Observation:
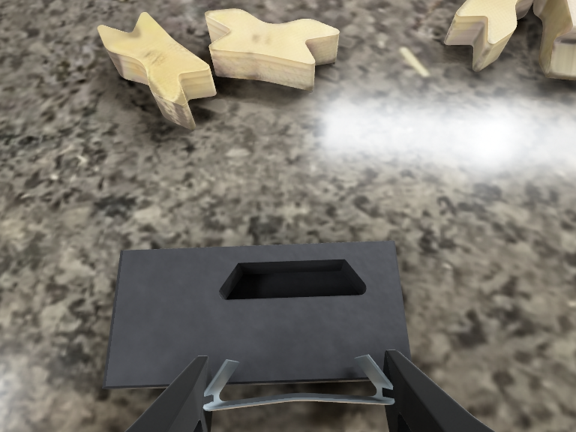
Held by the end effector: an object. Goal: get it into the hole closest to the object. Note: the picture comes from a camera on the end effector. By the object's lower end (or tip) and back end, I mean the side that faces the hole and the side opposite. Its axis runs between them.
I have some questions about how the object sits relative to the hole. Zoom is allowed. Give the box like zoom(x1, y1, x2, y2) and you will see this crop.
zoom(140, 152, 420, 432)
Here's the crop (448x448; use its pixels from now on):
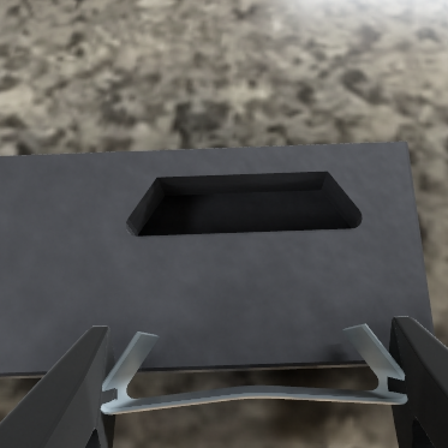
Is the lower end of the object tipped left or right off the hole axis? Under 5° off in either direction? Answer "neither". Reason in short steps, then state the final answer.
Lower end at (251, 364)
20 mm back along its center line: (252, 367)
If it were straight, that would be at (252, 360)
The difference has a component of 0.6 px right
At about 6.55 px/mm, that's 0.6 / 6.55 = 0.1 mm
Its back end leans asin(0.1 / 20) = 0° that way
Final answer: neither
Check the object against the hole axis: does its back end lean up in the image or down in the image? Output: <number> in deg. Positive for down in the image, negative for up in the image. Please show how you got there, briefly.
Lower end at (251, 364)
20 mm back along its center line: (252, 367)
If it were straight, that would be at (252, 360)
The difference has a component of 6.9 px down in the image
At about 7.03 px/mm, that's 6.9 / 7.03 = 1.0 mm
Its back end leans asin(1.0 / 20) = 3° that way, so its lower end points up in the image
Final answer: 3
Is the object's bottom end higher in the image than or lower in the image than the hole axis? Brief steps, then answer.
Lower end at (251, 364), hole at (243, 202)
Gap along the axis ≈ 2.7 mm
Pushed straight in, it lands at (251, 365)
Its miss has a component of 162.2 px down in the image
Scale that way ≈ 5.3 px/mm
Offset = 162.2 / 5.3 = 30.6 mm
Final answer: lower
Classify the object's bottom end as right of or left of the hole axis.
right
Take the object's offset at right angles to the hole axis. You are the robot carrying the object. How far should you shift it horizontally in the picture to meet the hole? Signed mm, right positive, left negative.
-1.4 mm
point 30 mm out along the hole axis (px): (241, 155)
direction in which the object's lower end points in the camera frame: [0.01, 0.35, 0.94]
